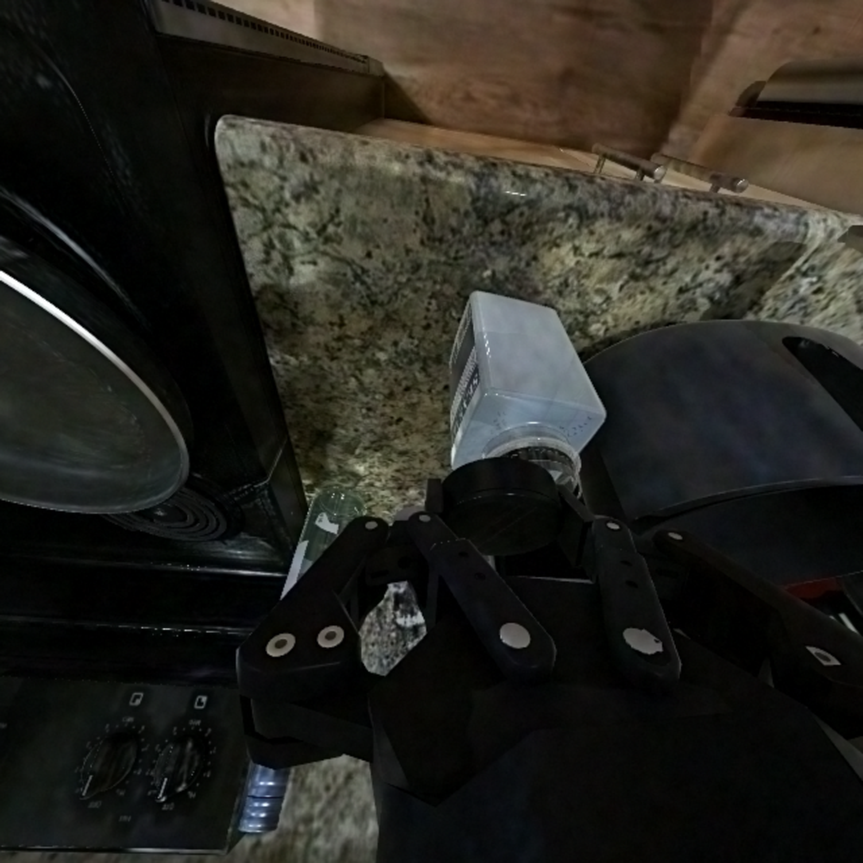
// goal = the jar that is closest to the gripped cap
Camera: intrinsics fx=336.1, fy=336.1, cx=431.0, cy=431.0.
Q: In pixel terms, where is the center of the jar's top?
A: (533, 496)
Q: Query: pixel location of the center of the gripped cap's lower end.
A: (496, 493)
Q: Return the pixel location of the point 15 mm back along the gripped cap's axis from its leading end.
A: (499, 521)
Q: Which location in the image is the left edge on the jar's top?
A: (487, 502)
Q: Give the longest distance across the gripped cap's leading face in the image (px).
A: 116 px
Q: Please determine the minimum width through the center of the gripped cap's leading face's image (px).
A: 65 px
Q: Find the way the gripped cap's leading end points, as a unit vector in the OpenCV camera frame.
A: [0.03, -0.71, 0.70]
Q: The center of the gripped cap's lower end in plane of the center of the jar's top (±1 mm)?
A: no
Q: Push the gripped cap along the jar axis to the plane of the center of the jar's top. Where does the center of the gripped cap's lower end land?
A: (494, 478)
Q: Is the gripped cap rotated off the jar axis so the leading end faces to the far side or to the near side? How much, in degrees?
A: 0°
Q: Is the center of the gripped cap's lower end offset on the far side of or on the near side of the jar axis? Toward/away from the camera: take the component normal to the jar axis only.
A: near side
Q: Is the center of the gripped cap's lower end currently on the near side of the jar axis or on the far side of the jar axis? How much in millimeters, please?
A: near side, 20 mm
